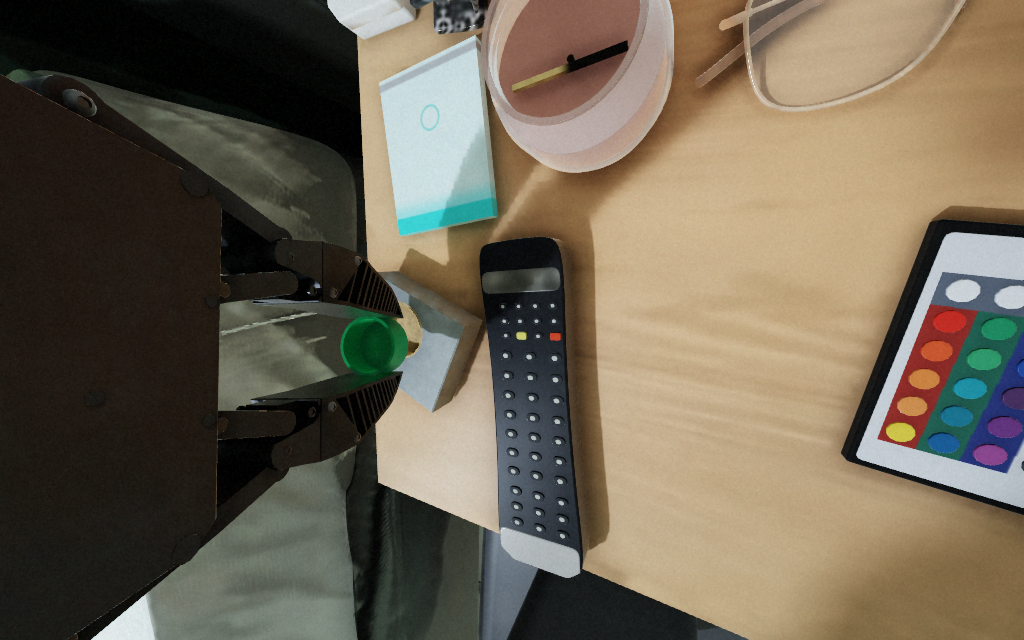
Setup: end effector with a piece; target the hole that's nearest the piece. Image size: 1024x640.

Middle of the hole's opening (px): [399, 330]
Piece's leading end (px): [383, 345]
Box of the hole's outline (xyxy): [380, 303, 420, 355]
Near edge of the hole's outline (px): [419, 324]
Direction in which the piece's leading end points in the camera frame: [0.19, 0.04, 0.98]
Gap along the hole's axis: 21 mm
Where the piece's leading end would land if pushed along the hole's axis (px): [410, 337]
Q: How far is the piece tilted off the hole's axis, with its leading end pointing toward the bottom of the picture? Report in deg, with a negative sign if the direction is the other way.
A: 8
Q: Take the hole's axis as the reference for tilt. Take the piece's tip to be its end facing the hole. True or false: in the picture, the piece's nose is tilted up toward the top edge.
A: False
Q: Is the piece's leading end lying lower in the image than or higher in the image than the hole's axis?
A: Lower
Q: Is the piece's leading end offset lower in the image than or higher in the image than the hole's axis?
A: Lower
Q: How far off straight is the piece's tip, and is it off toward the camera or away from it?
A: 17°, away from the camera
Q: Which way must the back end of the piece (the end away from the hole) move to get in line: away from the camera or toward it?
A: Away from the camera
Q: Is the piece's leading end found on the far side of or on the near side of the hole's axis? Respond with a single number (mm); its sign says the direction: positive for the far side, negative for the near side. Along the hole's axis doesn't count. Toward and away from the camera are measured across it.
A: -7
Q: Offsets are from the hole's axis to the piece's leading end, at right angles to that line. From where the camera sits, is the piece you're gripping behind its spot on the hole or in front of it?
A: In front
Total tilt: 19°
